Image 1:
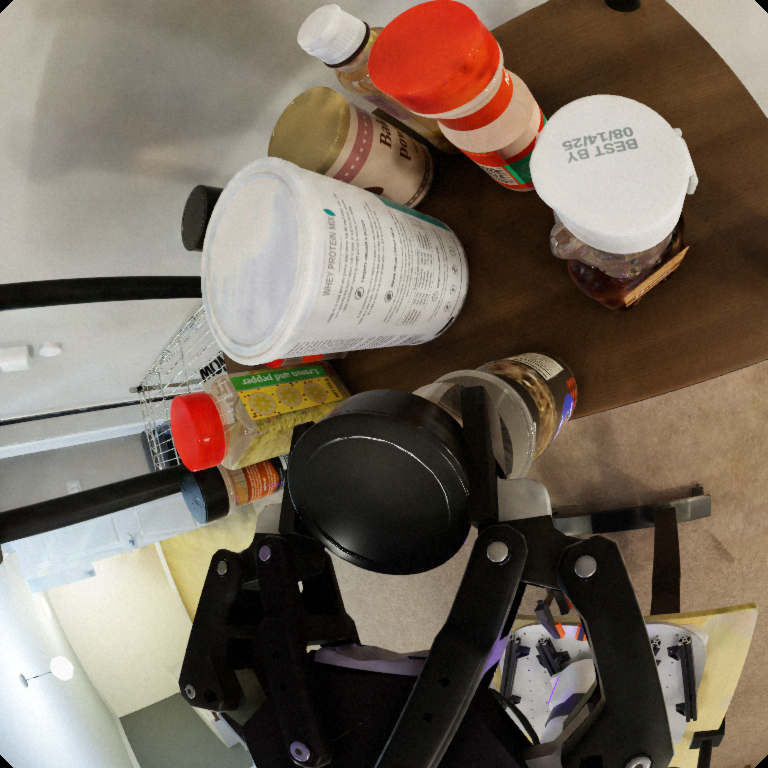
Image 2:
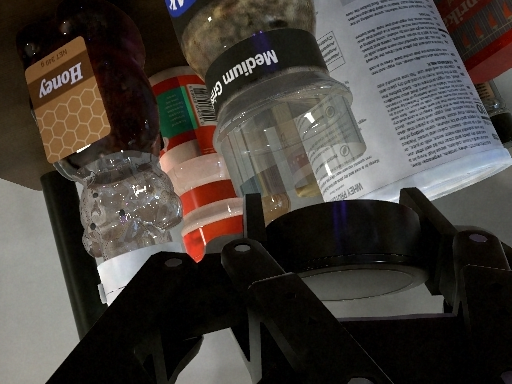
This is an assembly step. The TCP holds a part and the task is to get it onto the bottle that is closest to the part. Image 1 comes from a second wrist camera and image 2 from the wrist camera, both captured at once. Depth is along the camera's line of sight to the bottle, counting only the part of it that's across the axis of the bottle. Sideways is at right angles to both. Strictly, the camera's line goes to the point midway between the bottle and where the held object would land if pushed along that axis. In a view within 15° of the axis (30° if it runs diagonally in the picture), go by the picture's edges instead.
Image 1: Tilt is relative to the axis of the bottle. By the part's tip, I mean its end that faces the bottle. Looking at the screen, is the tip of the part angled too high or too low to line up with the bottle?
Too high
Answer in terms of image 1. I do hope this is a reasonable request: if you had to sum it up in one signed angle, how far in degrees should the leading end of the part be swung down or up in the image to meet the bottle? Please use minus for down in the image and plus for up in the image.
-17°
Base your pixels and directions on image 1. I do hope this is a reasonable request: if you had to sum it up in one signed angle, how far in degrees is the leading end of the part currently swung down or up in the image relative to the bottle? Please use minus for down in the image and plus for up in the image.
+17°
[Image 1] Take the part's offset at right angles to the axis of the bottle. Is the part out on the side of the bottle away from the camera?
Yes
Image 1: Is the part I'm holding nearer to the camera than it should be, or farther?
It's farther than it should be.
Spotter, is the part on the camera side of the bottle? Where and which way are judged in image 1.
No
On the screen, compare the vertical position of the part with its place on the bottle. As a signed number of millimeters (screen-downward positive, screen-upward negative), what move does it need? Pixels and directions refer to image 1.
+3.1 mm
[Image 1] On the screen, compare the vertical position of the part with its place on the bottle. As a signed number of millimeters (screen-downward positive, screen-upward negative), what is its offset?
-3.1 mm
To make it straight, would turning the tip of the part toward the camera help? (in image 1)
Yes
